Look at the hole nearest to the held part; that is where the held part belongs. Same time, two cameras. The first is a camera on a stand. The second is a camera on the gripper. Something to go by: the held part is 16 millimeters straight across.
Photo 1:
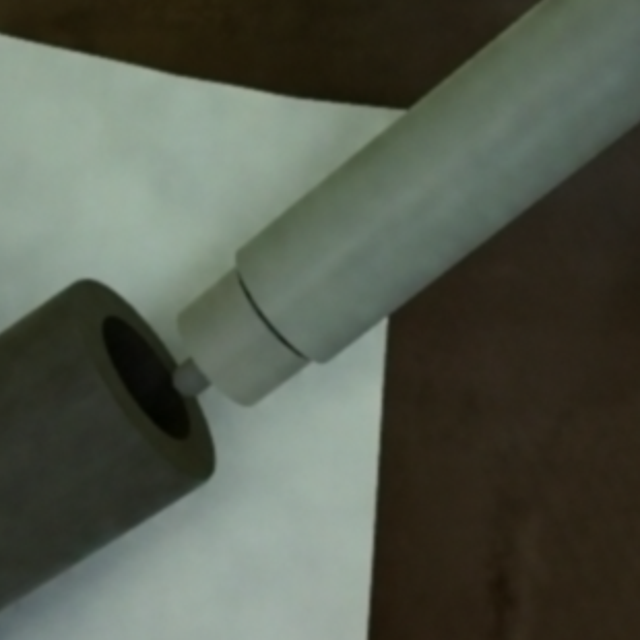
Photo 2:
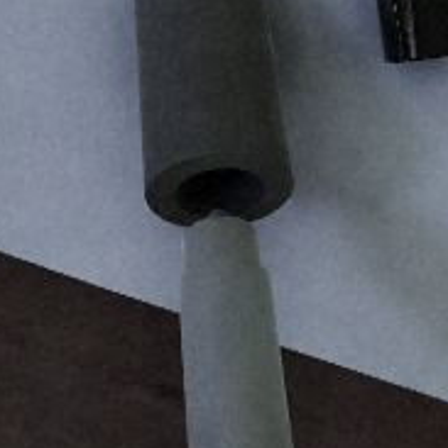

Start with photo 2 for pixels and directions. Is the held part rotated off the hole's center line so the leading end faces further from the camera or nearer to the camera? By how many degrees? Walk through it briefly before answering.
If it were straight, the held part would be seen about 60° from end-on
It's seen about 52° from end-on
Its rear end leans 60 - 52 = 8° nearer to the camera, so its leading end points further from the camera
Answer: Further, 8 degrees
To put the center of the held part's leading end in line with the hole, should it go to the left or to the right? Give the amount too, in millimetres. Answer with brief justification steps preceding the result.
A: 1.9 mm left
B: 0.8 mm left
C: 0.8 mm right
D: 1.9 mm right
Leading end at [217, 211], hole at [220, 193]
Gap along the axis ≈ 1.6 mm
Pushed straight in, it lands at [216, 203]
Its miss has a component of 4.6 px to the left
Scale that way ≈ 5.48 px/mm
Offset = 4.6 / 5.48 = 0.8 mm
Answer: C
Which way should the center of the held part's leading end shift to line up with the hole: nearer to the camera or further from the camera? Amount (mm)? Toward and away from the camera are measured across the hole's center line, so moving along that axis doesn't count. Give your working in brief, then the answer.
Photo 2: leading end at [217, 211], hole at [220, 193]
Photo 1: leading end at [177, 389], hole at [147, 377]
Let g be the gap along the axis, d the offset away from photo 2's camera, and s the offset to the right in photo 2
s ≈ -0.8 mm
In photo 2 it looks 3.2 mm out along the axis: 0.86 g + 0.51 d = 3.2
In photo 1 it looks 3.1 mm across the axis (down is positive): 0.67 d - 0.75 s = 3.1
Solving: g = 1.5 mm, d = 3.7 mm
Answer: Nearer, 3.7 mm
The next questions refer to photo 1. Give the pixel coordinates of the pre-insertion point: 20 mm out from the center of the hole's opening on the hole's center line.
[291, 281]
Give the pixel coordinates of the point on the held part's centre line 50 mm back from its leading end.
[531, 111]
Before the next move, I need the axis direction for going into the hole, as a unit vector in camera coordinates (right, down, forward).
[-0.81, 0.55, 0.21]
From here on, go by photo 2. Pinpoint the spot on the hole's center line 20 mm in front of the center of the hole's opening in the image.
[231, 293]
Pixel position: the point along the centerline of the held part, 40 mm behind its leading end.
[236, 413]
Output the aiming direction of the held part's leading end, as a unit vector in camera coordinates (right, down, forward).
[-0.10, -0.74, 0.67]
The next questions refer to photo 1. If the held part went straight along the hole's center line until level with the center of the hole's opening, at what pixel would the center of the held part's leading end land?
[166, 396]
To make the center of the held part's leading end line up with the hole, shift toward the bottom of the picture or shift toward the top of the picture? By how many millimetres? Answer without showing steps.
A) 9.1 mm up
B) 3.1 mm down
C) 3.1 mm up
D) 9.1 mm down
C
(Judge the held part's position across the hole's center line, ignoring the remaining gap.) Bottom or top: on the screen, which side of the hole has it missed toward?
bottom
